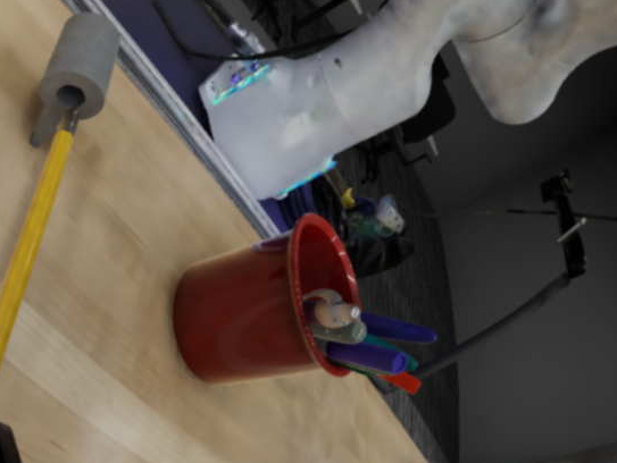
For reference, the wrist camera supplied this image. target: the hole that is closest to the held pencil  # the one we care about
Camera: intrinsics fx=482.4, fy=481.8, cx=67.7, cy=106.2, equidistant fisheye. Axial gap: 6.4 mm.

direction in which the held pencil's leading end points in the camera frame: [0.23, -0.67, 0.71]
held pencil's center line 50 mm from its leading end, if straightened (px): (42,207)
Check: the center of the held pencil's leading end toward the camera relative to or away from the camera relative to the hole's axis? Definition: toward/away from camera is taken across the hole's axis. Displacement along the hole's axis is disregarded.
away
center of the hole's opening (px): (71,96)
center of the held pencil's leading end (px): (72,112)
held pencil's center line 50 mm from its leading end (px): (41,205)
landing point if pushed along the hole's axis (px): (76,101)
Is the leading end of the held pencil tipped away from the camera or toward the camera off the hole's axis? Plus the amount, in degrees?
away, 1°
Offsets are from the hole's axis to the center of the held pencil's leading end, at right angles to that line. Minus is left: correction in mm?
-3 mm
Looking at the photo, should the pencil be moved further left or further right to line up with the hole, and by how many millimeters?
Further left, 3 mm
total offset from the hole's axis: 4 mm
